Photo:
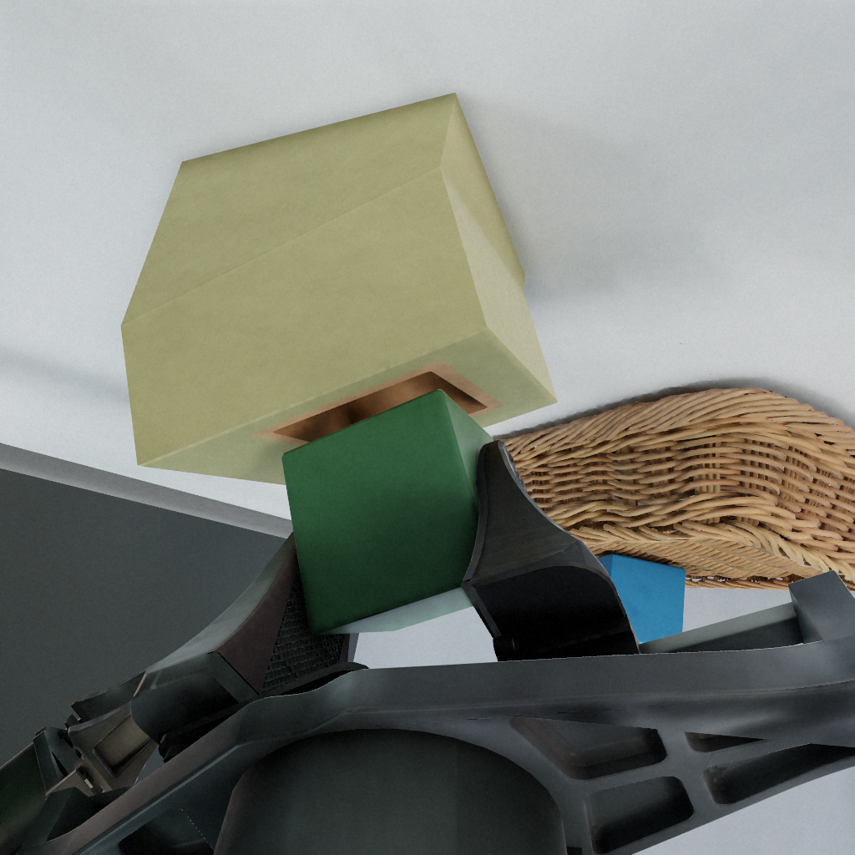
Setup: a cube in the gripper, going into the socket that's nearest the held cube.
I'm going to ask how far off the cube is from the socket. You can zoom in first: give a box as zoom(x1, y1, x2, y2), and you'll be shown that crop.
zoom(140, 260, 560, 680)
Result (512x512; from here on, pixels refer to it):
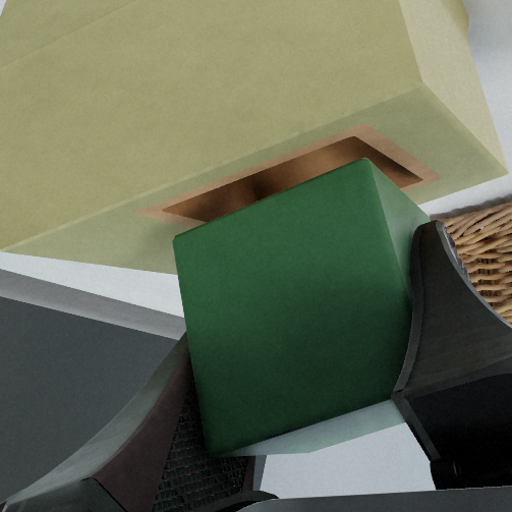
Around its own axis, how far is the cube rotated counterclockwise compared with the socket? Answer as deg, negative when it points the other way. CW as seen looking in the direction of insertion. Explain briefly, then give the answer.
Across its leading end, its midline runs from [224, 259] to [401, 187]
Matched to the socket, that would run from [226, 260] to [400, 185]
So it's rolled about 3° clockwise
=> -3
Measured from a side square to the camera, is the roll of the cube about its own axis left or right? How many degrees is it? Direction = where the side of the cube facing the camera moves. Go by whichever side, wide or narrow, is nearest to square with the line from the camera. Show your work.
Across its leading end, its midline runs from [224, 259] to [401, 187]
Square to the camera, that would run from [212, 250] to [406, 199]
So it's rolled about 19° left
=> left, 19°
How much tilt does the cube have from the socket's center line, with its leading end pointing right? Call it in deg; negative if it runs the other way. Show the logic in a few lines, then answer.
Leading end at [310, 224]
30 mm back along its center line: [340, 340]
If it were straight, that would be at [338, 343]
The difference has a component of 2.7 px right
At about 4.26 px/mm, that's 2.7 / 4.26 = 0.6 mm
Its tail end leans asin(0.6 / 30) = 1° that way, so its leading end points left
=> -1
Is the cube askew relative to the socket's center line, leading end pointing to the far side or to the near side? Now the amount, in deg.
far side, 7°
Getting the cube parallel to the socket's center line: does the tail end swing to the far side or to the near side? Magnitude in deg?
far side, 7°
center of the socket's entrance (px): [302, 194]
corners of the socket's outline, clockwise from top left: [159, 210], [354, 134], [424, 180], [263, 236]
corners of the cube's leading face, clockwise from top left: [168, 236], [366, 152], [429, 214], [268, 277]
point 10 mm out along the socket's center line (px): [310, 231]
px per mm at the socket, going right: 3.9
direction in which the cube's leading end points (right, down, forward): [-0.26, -0.89, 0.38]
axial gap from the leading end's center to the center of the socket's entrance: 8.8 mm
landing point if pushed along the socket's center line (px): [302, 191]
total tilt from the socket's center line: 7°
